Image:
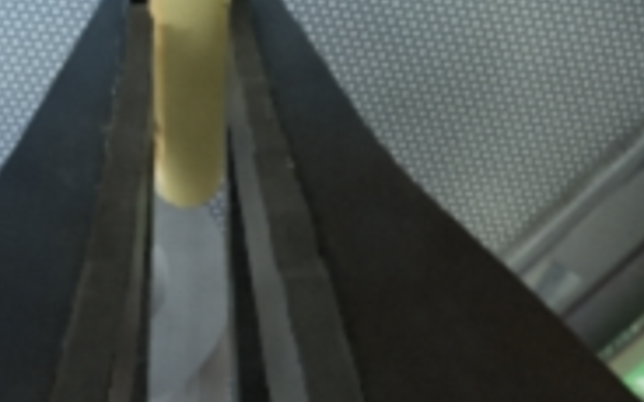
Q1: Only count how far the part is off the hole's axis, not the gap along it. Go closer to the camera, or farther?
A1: Farther.
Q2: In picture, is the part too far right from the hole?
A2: Yes
